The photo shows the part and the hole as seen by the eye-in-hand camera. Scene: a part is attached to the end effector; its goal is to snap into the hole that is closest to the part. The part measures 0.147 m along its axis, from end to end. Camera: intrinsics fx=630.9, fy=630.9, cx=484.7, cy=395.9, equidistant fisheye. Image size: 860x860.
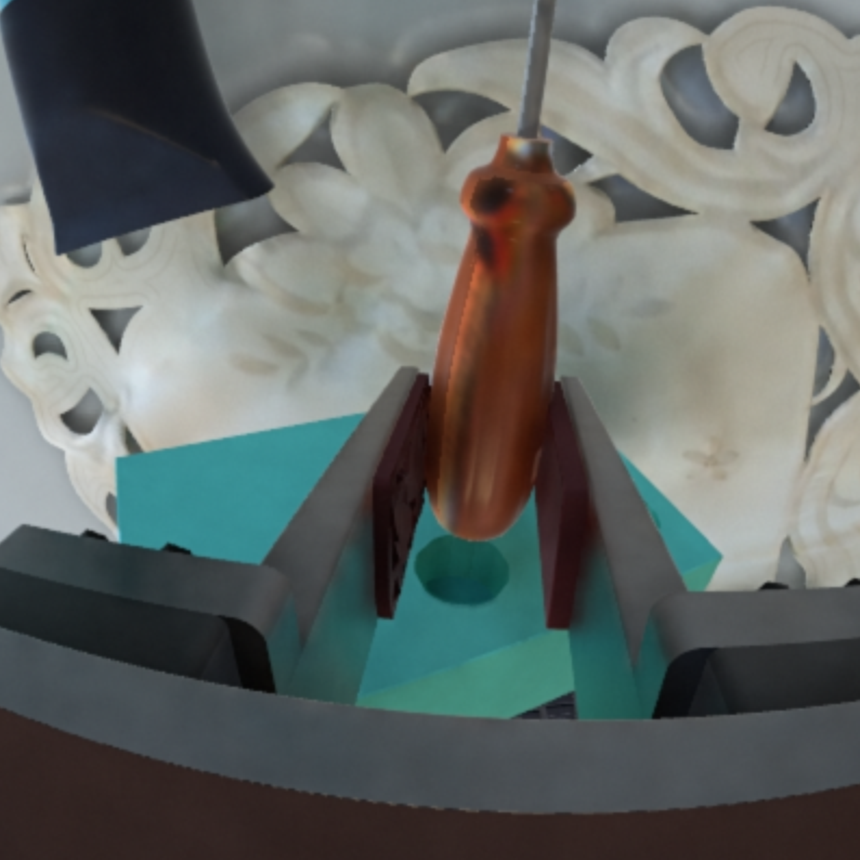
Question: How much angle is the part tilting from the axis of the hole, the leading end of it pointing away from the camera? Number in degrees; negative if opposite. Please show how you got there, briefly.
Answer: Leading end at (473, 523)
50 mm back along its center line: (509, 269)
If it were straight, that would be at (512, 275)
The difference has a component of 6.2 px further from the camera
At about 2.49 px/mm, that's 6.2 / 2.49 = 2.5 mm
Its back end leans asin(2.5 / 50) = 3° that way, so its leading end points nearer to the camera
Final answer: -3
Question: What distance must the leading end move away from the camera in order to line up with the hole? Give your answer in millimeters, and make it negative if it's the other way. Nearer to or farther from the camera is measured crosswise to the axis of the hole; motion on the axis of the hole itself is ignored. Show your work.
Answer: Leading end at (473, 523), hole at (462, 568)
Gap along the axis ≈ 25.8 mm
Pushed straight in, it lands at (459, 606)
Its miss has a component of 37.7 px nearer to the camera
Scale that way ≈ 3.41 px/mm
Offset = 37.7 / 3.41 = 11.1 mm
Final answer: 11.1
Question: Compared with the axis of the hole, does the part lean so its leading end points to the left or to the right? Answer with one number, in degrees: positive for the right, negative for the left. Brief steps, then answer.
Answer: Leading end at (473, 523)
50 mm back along its center line: (509, 269)
If it were straight, that would be at (512, 275)
The difference has a component of 4.9 px to the left
At about 6.83 px/mm, that's 4.9 / 6.83 = 0.7 mm
Its back end leans asin(0.7 / 50) = 1° that way, so its leading end points to the right
Final answer: 1
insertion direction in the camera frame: [-0.13, 0.83, 0.55]
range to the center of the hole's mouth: 14.6 cm
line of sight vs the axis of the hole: 41°
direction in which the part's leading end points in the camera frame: [-0.12, 0.86, 0.50]
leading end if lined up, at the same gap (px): (475, 485)
